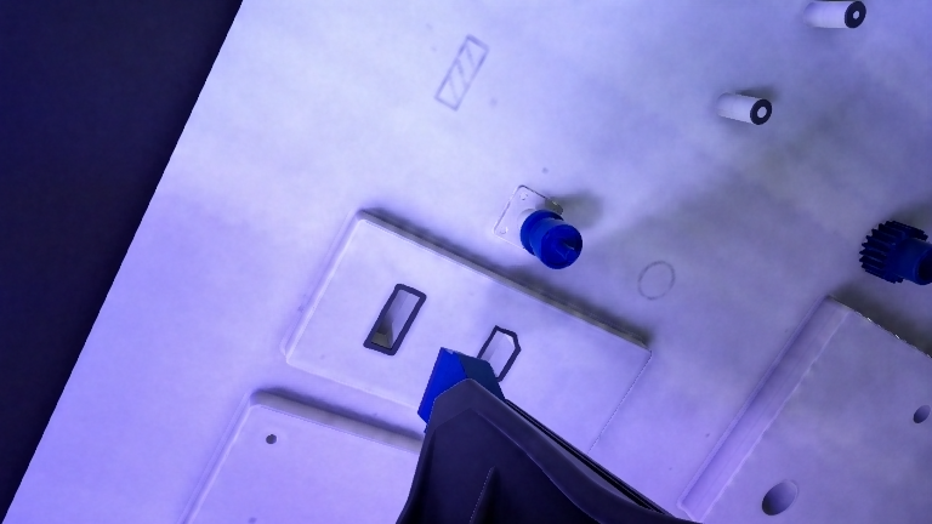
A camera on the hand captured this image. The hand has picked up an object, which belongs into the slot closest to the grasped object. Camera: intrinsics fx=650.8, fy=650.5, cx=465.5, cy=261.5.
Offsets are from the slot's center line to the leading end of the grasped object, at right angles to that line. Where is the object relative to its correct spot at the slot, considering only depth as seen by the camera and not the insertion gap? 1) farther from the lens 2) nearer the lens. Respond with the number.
1
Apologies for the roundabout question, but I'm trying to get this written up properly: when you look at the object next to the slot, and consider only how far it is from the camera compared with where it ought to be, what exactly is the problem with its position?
It's too far from the camera
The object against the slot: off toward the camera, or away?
away
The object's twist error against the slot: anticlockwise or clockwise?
The twist error is anticlockwise.
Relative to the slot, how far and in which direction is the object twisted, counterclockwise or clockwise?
It's twisted 5° counterclockwise.
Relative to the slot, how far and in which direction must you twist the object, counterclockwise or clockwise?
Twist it 5° clockwise.
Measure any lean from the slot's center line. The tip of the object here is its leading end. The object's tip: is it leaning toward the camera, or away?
away
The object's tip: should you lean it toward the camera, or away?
toward
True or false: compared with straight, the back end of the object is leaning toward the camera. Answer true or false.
true
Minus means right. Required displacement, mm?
4.0 mm
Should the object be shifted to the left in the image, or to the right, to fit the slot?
It should be shifted to the left.
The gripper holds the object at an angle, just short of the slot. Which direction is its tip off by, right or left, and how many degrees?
Left, 12 degrees
